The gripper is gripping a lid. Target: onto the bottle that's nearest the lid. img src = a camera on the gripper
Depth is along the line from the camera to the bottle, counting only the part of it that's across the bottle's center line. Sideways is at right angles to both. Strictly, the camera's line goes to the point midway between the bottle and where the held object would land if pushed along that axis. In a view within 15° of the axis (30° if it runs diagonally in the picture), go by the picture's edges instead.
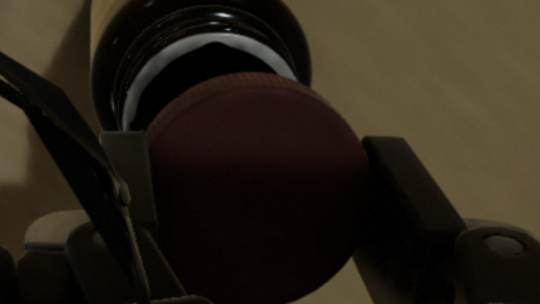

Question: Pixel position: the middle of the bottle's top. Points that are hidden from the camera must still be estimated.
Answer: [212, 122]
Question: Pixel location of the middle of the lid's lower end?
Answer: [243, 184]
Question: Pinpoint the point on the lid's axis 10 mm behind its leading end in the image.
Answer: [252, 203]
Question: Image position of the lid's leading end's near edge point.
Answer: [208, 79]
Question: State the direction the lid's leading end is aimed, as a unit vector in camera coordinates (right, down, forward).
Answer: [0.02, -0.36, 0.93]
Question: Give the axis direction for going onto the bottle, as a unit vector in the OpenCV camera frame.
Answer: [0.03, -0.46, 0.89]
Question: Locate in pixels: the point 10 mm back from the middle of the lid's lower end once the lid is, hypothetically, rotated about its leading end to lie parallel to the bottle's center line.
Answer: [251, 209]
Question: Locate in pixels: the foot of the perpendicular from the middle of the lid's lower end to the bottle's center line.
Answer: [223, 154]
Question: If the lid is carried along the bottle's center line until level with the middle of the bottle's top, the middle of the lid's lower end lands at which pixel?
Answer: [231, 150]
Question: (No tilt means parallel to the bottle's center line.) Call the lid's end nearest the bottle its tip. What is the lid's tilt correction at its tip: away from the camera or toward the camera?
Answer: The tip needs 6° toward the camera.
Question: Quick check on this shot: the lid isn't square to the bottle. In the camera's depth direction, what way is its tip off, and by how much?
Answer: Away from the camera, 6°
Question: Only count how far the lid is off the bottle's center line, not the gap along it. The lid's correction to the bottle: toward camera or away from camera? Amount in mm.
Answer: Toward camera, 7 mm.
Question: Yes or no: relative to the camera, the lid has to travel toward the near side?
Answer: Yes
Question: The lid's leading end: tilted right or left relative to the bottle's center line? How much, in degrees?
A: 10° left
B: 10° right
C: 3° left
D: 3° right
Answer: C
